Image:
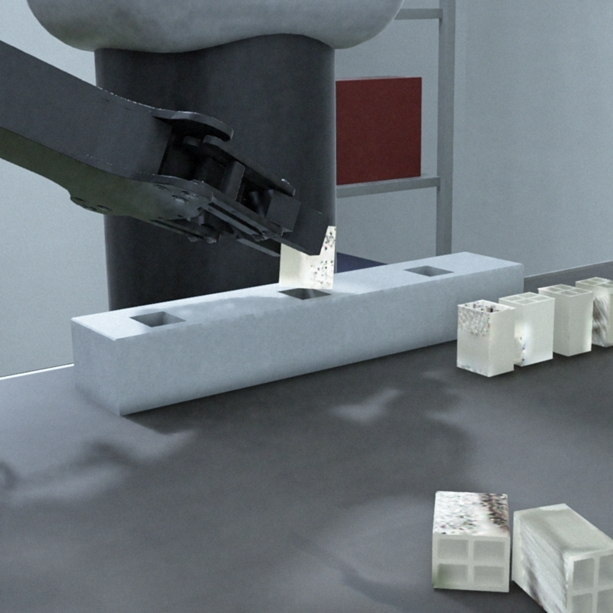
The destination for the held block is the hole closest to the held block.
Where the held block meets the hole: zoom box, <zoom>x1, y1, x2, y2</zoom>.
<zoom>250, 200, 380, 330</zoom>
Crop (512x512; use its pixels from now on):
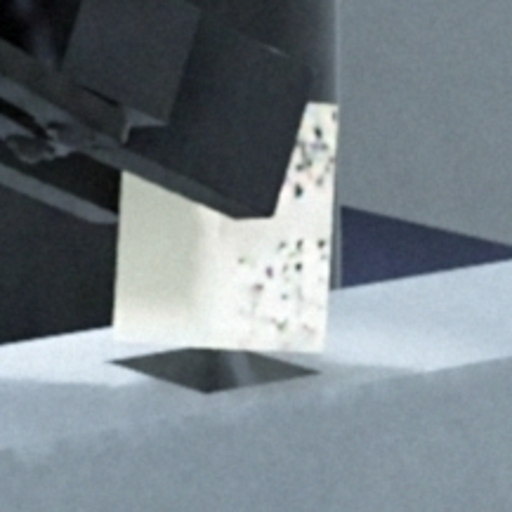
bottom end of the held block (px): (218, 346)
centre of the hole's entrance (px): (212, 367)
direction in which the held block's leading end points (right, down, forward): [-0.06, 1.00, 0.03]
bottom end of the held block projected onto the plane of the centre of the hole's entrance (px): (218, 370)
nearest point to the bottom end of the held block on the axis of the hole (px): (212, 342)

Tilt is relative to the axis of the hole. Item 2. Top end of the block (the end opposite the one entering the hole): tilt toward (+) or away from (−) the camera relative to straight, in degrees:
-12°

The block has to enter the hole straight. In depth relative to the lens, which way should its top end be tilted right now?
Toward the lens

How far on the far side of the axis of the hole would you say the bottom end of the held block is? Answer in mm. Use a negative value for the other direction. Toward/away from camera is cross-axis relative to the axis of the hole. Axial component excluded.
-1.6

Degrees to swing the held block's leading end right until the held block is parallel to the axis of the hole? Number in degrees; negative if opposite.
+4

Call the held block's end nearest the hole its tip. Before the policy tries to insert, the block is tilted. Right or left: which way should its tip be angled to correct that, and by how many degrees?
Right, 4 degrees

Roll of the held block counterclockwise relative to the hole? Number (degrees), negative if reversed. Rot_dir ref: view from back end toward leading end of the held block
+1
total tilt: 13 degrees
